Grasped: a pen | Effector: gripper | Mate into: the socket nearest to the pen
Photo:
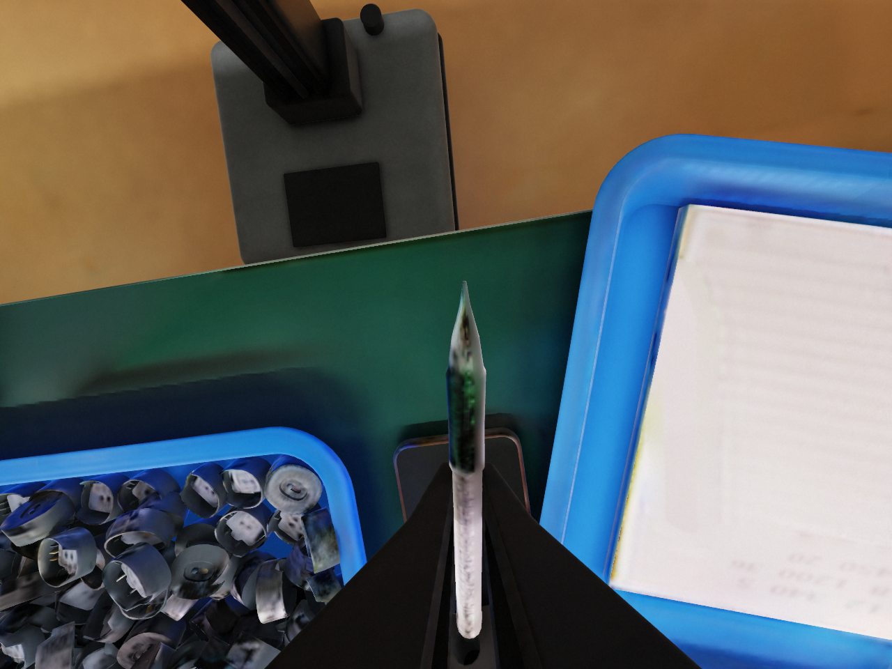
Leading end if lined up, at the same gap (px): (461, 639)

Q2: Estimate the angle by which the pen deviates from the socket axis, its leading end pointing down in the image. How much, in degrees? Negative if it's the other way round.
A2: 12

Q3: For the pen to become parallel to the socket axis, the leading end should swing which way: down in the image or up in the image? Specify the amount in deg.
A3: 12° up
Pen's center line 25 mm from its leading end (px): (468, 585)
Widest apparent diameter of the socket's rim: 38 px
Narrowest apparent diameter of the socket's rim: 29 px

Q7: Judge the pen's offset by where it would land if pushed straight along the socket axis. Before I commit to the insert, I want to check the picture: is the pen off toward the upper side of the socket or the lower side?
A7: It's off toward the upper side in the picture.

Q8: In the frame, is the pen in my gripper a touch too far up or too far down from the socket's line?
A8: up
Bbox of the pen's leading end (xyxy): [457, 612, 481, 640]
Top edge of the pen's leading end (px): (468, 612)
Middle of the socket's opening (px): (465, 645)

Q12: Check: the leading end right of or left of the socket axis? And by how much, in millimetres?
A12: 2.9 mm right

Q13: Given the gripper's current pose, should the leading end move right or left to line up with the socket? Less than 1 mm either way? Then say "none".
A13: Left
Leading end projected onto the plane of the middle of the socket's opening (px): (472, 633)

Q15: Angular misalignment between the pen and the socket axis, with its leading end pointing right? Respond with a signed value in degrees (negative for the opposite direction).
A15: -8

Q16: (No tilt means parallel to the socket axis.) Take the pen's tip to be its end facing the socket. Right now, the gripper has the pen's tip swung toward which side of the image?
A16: Left
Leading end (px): (469, 626)

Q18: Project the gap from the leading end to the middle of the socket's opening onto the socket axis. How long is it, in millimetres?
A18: Hard to tell when looking along the axis: probably 6 to 25 mm. A side view would settle it.
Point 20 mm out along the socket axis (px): (457, 630)
